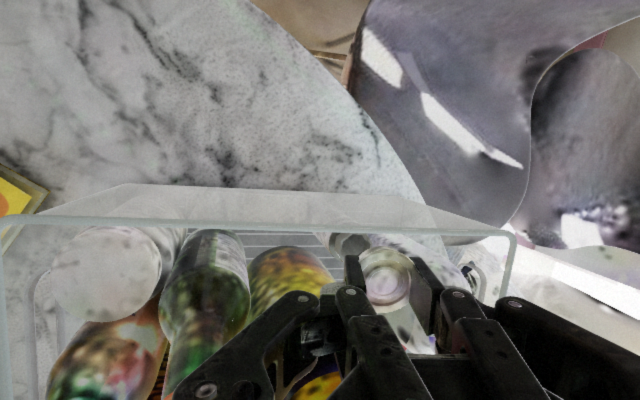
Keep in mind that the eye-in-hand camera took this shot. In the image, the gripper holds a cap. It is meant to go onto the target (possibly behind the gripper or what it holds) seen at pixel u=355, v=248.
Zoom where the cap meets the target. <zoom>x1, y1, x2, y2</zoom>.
<zoom>300, 200, 420, 320</zoom>
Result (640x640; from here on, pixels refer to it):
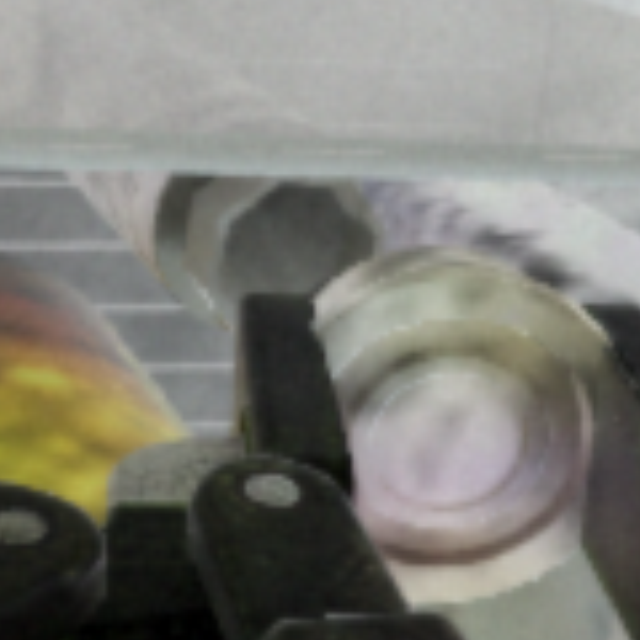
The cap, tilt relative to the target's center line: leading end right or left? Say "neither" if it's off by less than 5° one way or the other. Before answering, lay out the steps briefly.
Leading end at (424, 372)
10 mm back along its center line: (443, 428)
If it were straight, that would be at (471, 414)
The difference has a component of 25.9 px left
At about 9.72 px/mm, that's 25.9 / 9.72 = 2.7 mm
Its back end leans asin(2.7 / 10) = 16° that way, so its leading end points right
=> Right
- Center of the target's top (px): (297, 261)
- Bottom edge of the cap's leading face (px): (416, 494)
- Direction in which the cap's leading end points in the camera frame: [0.00, -0.32, 0.95]
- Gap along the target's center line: 35.6 mm
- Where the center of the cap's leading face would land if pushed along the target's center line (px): (292, 254)
